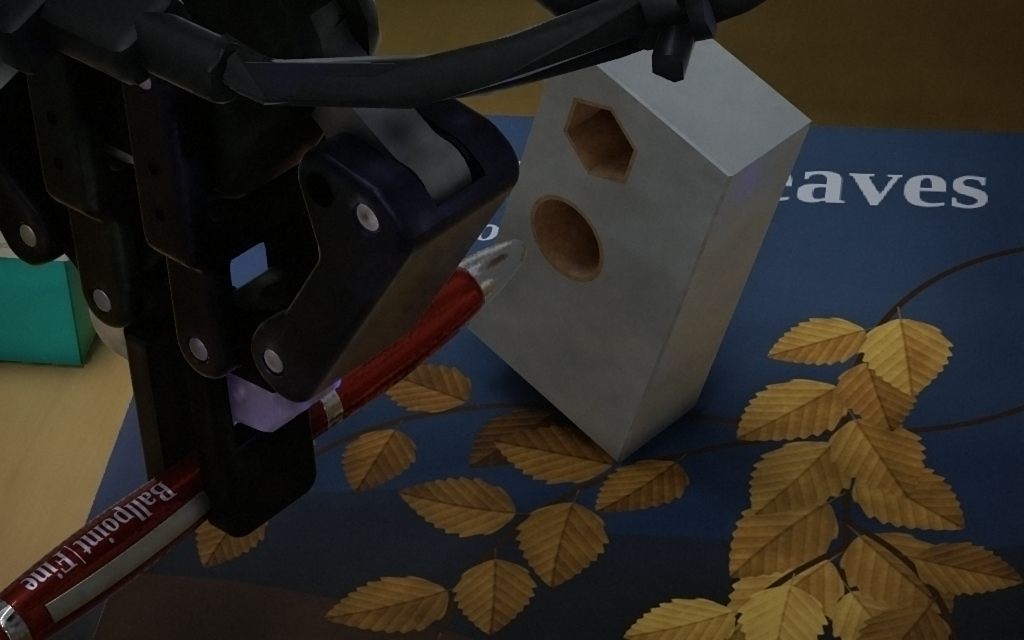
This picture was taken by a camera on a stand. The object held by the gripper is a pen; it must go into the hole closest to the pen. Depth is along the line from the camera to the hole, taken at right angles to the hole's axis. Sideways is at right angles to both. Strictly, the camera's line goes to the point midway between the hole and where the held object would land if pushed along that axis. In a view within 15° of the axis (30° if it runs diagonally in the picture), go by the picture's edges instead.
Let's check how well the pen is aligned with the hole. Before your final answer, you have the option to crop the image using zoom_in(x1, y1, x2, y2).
zoom_in(370, 30, 700, 360)
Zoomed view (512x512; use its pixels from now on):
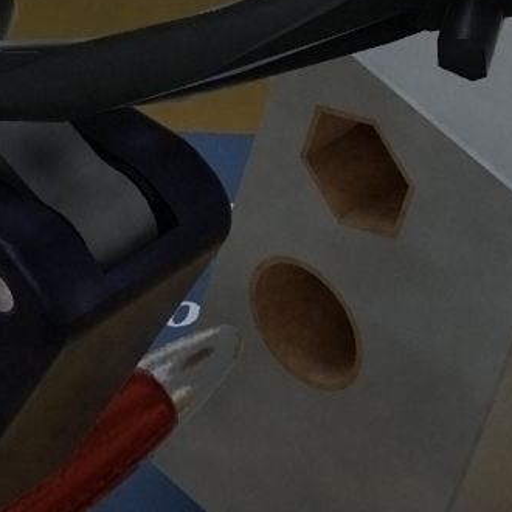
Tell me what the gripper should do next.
Swing the pen's rear end 2.2° up in the image and 4.5° toward the camera, pivoting on its leading end. Shift the pen 4 mm down in the image and 3 mm away from the camera. Then push it straight in.
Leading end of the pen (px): [234, 336]
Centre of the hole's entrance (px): [305, 323]
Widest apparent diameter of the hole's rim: 135 px
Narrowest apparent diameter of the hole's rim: 80 px
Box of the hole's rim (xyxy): [255, 262, 356, 383]
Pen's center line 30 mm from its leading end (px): [61, 464]
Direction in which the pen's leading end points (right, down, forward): [0.69, -0.52, 0.50]
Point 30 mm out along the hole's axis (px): [140, 435]
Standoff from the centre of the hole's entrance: 12 mm
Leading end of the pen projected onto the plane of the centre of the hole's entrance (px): [300, 291]
